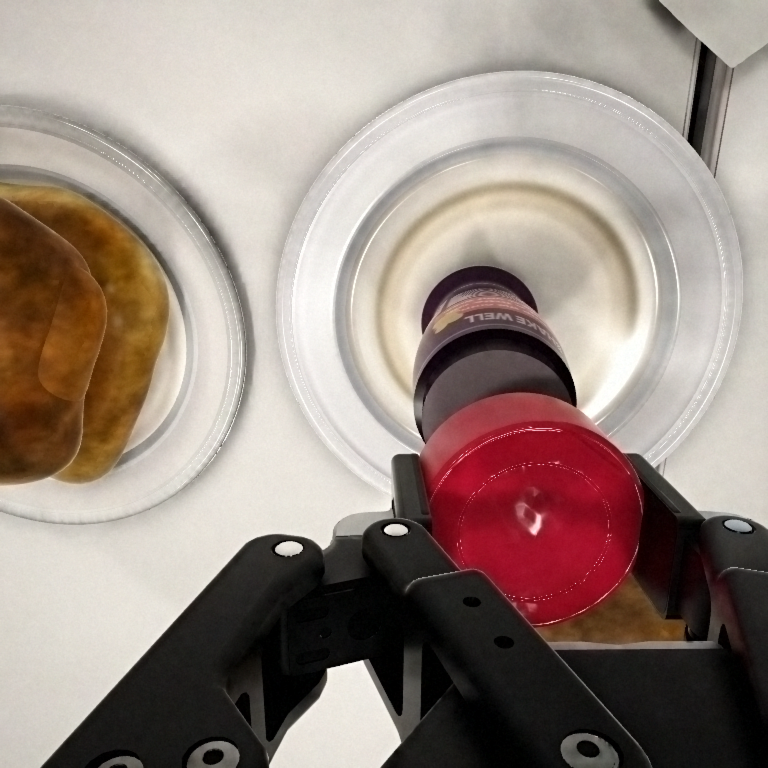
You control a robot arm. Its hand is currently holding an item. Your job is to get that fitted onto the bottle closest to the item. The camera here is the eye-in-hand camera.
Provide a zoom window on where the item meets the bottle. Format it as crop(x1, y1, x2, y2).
crop(300, 320, 640, 660)
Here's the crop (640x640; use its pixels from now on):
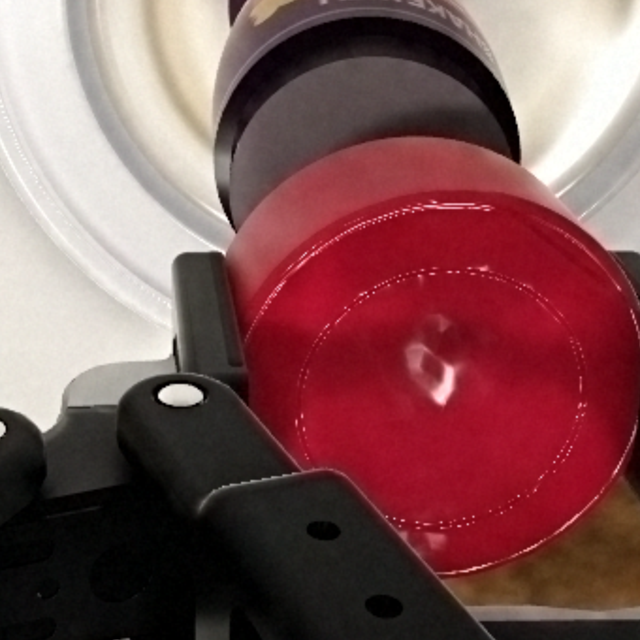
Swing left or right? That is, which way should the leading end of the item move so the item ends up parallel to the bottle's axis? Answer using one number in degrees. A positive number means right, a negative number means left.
7
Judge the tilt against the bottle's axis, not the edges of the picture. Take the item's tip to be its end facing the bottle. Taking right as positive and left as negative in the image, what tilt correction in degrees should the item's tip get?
7°
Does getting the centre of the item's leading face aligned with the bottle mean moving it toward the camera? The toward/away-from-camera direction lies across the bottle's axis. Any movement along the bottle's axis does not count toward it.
yes
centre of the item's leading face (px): (402, 319)
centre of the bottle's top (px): (370, 192)
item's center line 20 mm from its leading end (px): (439, 397)
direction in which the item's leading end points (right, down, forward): [-0.03, -0.30, 0.95]
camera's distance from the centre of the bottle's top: 19.7 cm
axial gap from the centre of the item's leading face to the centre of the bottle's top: 30.3 mm
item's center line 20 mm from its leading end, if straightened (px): (418, 405)
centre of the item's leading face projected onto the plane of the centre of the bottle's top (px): (383, 221)
